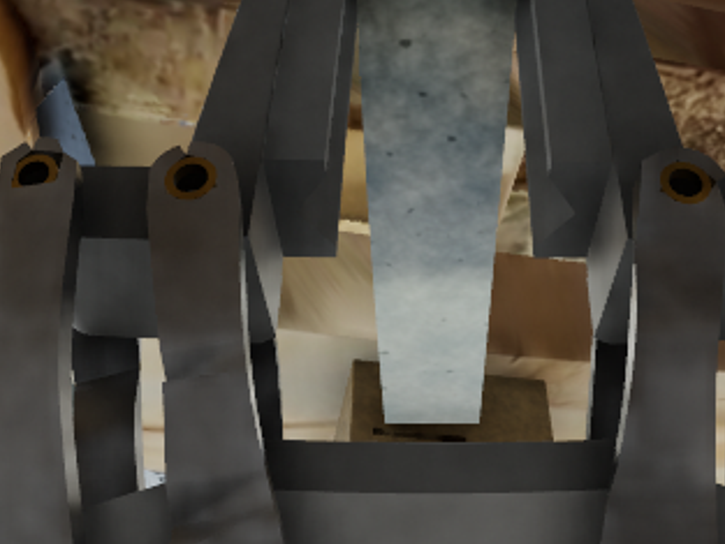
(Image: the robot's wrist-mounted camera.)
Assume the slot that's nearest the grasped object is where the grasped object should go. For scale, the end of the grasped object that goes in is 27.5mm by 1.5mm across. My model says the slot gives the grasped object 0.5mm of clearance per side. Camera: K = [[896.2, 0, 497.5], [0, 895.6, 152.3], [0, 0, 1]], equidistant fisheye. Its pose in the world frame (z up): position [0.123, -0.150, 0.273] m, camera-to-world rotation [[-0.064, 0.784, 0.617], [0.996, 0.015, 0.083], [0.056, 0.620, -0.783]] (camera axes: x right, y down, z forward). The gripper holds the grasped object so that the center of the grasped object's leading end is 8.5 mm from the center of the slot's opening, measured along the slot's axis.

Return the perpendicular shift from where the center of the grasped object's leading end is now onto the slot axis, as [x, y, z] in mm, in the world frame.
[-0.4, -1.8, -0.2]

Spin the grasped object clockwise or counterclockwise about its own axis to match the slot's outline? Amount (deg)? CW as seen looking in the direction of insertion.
counterclockwise, 0.9 degrees

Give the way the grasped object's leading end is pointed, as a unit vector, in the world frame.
[0.99, 0.01, -0.10]

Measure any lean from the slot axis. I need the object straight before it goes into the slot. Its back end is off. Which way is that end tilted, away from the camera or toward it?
Toward the camera.

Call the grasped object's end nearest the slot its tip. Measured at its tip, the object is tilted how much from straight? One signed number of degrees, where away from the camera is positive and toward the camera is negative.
+9.3°

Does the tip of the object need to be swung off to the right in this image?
No.

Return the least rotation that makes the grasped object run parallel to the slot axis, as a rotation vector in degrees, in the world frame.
[-1, -6, -12]

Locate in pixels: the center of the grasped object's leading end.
(432, 421)

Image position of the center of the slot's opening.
(419, 435)

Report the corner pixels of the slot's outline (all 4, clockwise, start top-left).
(373, 427), (465, 436), (466, 443), (373, 434)

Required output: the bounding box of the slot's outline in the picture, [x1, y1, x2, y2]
[373, 427, 466, 443]

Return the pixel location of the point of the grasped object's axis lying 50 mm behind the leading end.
(432, 325)

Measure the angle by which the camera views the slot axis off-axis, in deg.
35.3 degrees

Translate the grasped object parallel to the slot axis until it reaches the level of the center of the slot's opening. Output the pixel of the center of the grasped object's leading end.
(426, 437)
